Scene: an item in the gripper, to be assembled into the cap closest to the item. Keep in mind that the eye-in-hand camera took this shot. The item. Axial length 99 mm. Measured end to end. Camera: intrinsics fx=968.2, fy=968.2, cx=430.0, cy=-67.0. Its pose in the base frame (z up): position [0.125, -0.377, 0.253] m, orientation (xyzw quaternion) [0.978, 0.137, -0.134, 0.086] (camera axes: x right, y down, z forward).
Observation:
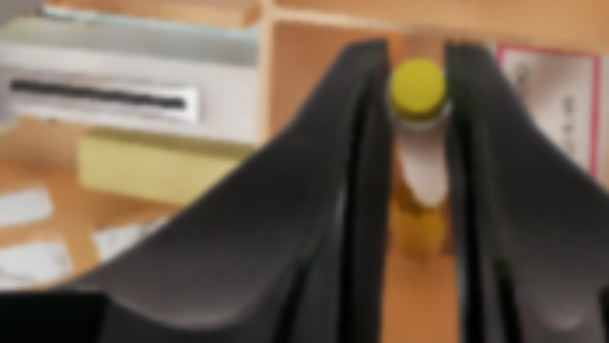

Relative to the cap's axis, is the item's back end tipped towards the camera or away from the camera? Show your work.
If it were straight, the item would be seen about 21° from end-on
It's seen about 8° from end-on
Its back end leans 21 - 8 = 13° towards the camera, so its leading end points away from the camera
Answer: Towards
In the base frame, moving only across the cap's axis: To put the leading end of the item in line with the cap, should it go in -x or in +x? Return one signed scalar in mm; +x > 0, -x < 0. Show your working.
Move right ≈ -2.7 mm, along [0.95, 0.17, -0.26]
Move away from the camera ≈ -0.6 mm, along [-0.30, 0.66, -0.69]
x: -2.7 × 0.95 + -0.6 × -0.3 = -2.4 mm
Answer: -2.4
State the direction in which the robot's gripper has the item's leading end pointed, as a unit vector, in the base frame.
[-0.09, -0.55, -0.83]
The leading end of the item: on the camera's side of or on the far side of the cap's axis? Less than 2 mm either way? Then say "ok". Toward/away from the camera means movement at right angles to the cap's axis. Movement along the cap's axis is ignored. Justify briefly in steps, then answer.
Leading end at [430, 188], cap at [417, 198]
Gap along the axis ≈ 4.9 mm
Pushed straight in, it lands at [429, 196]
Its miss has a component of 2.7 px away from the camera
Scale that way ≈ 4.19 px/mm
Offset = 2.7 / 4.19 = 0.6 mm
Answer: ok
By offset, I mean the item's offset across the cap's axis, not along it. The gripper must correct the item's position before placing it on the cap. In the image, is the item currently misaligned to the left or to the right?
To the right
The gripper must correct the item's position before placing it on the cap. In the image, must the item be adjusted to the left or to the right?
To the left
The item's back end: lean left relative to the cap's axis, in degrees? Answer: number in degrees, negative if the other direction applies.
2
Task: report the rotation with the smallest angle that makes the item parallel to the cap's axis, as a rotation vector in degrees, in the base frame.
[-14, -1, 2]
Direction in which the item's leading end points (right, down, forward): [0.02, 0.38, 0.92]
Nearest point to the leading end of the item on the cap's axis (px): [418, 190]
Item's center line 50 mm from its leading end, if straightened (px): [440, 88]
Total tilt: 14°
